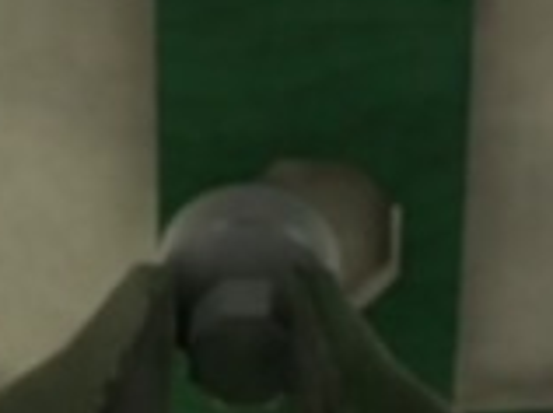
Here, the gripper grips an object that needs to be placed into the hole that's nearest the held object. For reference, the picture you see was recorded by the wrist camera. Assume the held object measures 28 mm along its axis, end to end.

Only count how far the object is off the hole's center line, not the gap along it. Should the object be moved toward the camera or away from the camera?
away from the camera
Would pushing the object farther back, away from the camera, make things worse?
No
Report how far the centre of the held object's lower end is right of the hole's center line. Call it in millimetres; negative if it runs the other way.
-9.9
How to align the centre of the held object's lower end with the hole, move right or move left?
Right
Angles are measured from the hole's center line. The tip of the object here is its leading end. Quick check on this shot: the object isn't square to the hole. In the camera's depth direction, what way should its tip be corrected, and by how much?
Away from the camera, 7°
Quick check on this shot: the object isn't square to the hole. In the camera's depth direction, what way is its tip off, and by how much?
Toward the camera, 7°
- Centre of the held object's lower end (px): [249, 262]
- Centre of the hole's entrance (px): [312, 245]
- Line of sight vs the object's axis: 28°
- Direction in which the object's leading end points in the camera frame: [-0.01, -0.23, 0.97]
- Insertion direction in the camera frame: [-0.02, -0.11, 0.99]
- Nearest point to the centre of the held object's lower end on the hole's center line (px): [319, 294]
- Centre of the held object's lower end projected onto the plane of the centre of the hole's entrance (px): [249, 216]
